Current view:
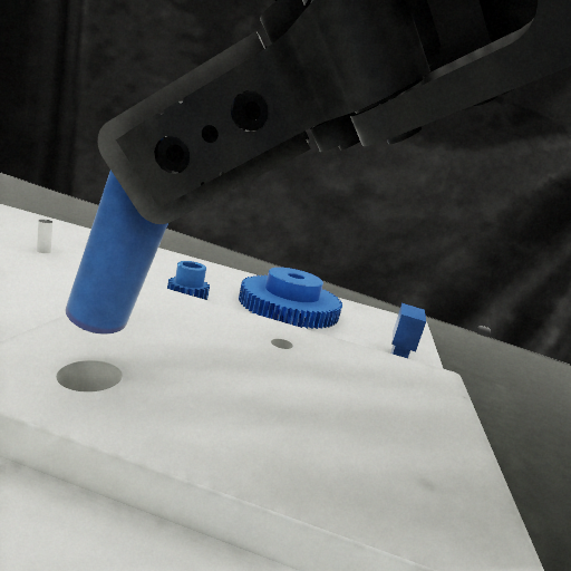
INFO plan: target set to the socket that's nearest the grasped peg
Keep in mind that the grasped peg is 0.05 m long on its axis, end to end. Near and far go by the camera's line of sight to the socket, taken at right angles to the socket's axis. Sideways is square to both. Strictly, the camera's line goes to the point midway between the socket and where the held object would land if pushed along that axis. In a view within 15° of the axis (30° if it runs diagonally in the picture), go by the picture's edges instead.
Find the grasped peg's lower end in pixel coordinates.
[97, 316]
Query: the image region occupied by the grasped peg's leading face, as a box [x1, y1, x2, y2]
[64, 298, 126, 335]
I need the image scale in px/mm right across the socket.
3.9
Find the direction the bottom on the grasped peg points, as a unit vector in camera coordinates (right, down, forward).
[-0.46, 0.80, 0.38]
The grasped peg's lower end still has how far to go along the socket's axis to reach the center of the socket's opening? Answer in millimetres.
18.2 mm
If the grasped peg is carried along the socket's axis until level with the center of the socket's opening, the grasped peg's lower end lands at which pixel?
[91, 374]
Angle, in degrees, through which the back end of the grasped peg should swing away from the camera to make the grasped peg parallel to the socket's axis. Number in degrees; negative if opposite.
13
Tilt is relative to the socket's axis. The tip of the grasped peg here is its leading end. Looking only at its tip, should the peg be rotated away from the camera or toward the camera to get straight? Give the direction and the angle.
Toward the camera, 13°
